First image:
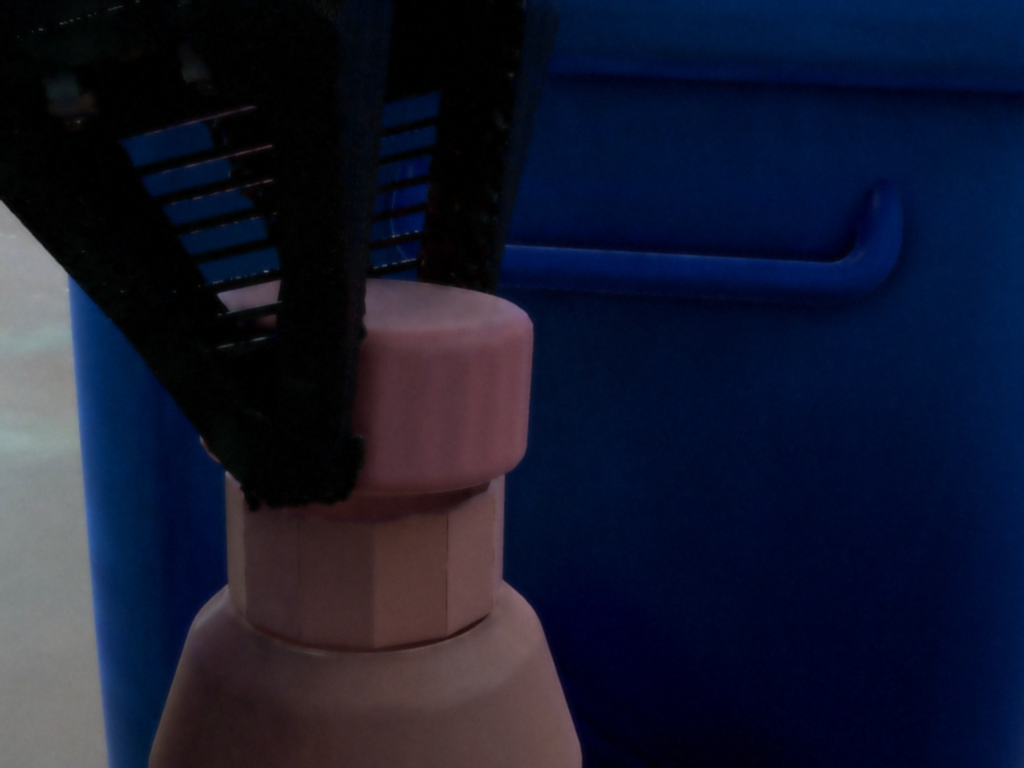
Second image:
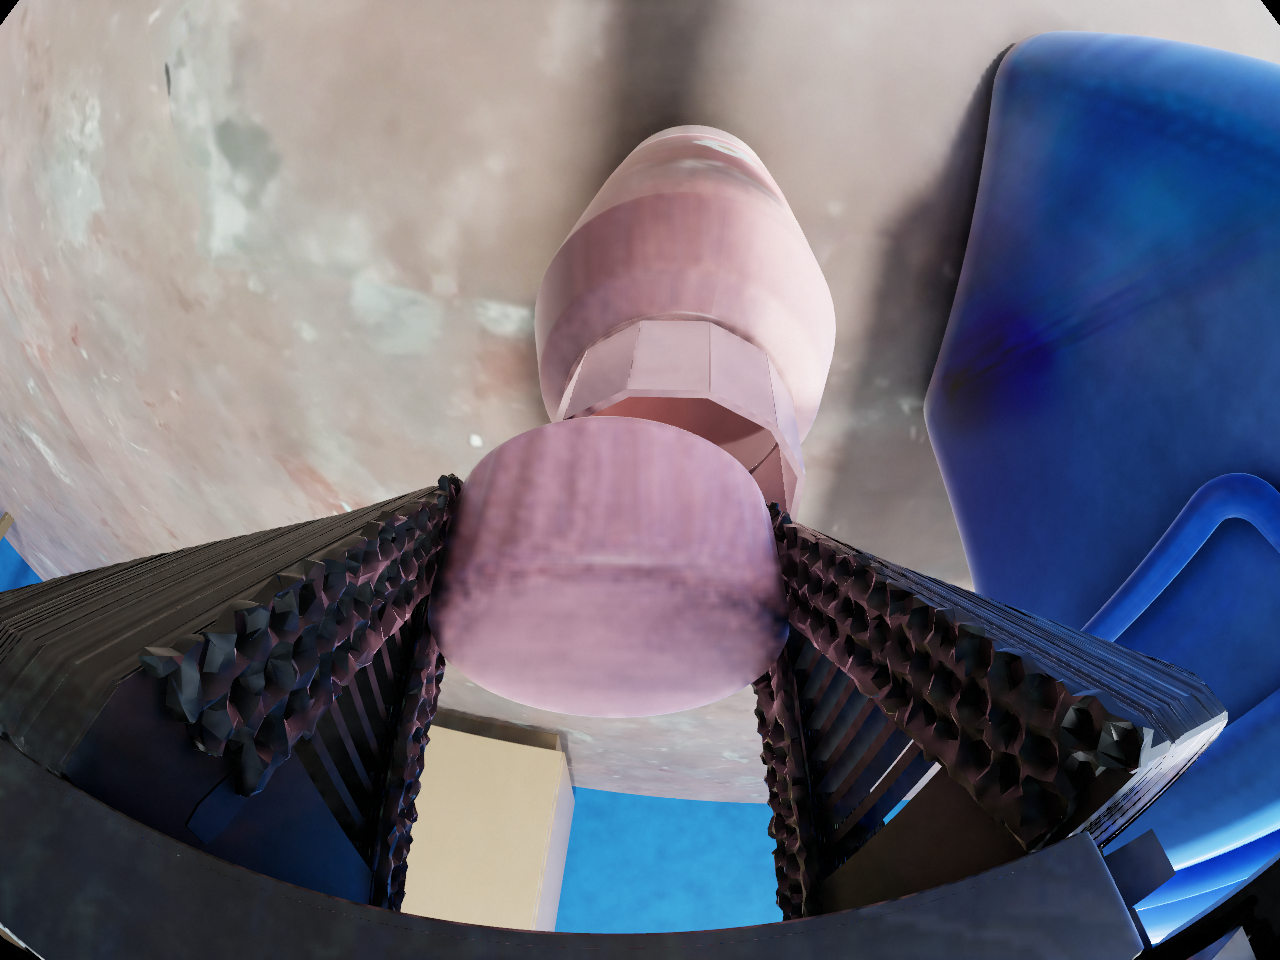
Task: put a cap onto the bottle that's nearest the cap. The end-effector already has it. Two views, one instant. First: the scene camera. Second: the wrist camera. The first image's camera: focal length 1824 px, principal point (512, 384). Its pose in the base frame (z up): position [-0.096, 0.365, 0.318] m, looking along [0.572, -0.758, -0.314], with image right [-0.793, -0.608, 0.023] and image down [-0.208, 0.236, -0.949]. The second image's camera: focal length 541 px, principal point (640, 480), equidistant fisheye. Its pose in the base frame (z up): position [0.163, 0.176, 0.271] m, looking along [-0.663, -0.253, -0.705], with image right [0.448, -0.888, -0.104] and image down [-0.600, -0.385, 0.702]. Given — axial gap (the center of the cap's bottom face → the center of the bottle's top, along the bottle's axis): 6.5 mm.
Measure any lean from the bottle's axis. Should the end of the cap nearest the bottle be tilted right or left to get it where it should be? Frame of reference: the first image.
right
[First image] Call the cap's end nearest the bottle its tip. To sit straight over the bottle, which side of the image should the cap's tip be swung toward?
Right
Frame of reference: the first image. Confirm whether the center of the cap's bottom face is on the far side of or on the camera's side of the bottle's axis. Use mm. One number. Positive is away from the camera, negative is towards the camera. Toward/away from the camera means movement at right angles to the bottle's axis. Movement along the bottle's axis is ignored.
-10
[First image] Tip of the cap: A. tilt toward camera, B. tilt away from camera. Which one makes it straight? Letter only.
B
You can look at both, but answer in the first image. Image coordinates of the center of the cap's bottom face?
(363, 454)
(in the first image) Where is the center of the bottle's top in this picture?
(365, 469)
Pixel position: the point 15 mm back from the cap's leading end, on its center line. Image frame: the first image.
(367, 366)
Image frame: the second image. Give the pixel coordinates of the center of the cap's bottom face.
(611, 528)
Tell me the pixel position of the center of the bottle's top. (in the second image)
(670, 497)
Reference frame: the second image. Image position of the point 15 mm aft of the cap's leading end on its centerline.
(609, 602)
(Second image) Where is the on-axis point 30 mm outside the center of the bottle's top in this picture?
(656, 649)
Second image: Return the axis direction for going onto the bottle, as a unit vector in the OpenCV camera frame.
[0.10, -0.70, 0.70]
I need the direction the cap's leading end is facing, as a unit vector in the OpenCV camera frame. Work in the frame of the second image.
[-0.01, -0.72, 0.70]
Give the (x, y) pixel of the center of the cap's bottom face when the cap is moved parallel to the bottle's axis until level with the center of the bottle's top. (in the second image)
(616, 501)
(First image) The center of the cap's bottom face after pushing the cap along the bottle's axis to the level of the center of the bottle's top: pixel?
(363, 491)
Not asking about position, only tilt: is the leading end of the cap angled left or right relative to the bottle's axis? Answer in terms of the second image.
Left
